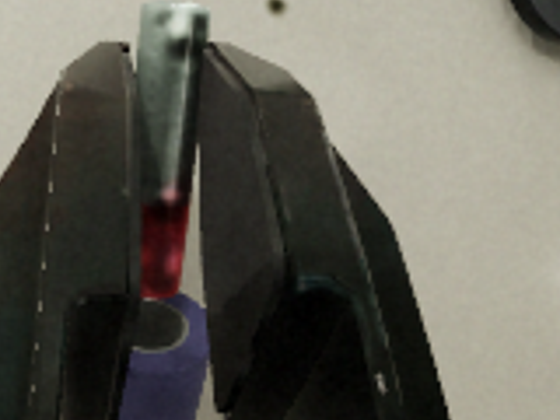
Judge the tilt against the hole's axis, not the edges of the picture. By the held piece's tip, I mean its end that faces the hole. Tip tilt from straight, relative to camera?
17° toward the camera.
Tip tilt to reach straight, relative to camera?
17° away from the camera.
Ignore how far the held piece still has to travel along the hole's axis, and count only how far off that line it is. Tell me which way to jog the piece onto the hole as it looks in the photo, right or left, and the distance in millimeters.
Right, 1.0 millimeters
